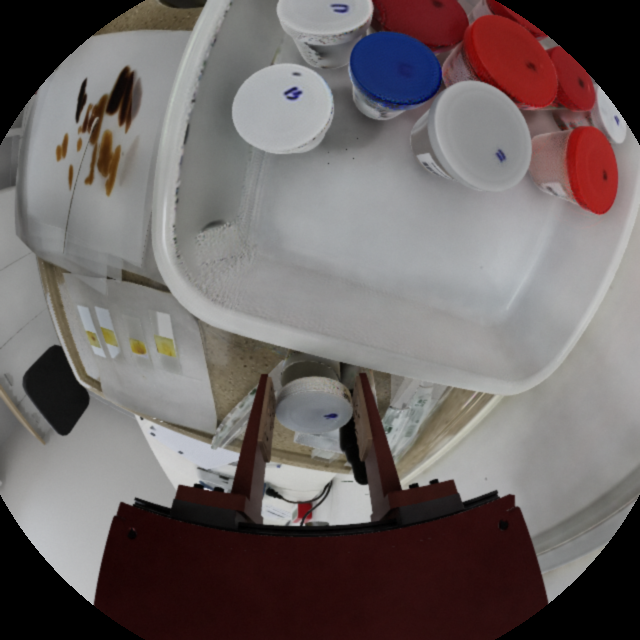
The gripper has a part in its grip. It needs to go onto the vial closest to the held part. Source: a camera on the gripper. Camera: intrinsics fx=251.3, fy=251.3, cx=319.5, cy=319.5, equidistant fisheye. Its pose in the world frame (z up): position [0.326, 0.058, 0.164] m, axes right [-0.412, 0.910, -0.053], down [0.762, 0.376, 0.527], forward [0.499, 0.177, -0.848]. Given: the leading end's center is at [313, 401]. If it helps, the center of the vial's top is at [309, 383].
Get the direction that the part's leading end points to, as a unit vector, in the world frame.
[0.01, -0.10, -1.00]

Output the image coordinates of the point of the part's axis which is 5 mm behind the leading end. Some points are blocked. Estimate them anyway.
[314, 408]

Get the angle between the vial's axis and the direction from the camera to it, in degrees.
47°

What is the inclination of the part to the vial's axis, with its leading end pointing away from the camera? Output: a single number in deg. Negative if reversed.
-2

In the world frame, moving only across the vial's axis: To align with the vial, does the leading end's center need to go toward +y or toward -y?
-y

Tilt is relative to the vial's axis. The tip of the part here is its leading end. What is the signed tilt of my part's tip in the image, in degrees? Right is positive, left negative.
-5°

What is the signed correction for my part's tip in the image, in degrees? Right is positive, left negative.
5°

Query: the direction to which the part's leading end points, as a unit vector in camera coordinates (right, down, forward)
[-0.04, -0.56, 0.83]

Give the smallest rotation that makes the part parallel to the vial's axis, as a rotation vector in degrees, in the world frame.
[6, 0, 0]

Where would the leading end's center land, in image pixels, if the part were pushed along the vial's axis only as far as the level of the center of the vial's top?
[316, 377]

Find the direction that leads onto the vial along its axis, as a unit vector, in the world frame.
[0.00, 0.00, -1.00]

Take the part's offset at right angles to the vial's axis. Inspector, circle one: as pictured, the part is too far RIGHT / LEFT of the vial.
Right

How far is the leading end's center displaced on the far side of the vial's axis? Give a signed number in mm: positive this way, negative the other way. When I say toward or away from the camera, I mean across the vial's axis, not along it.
-5.5
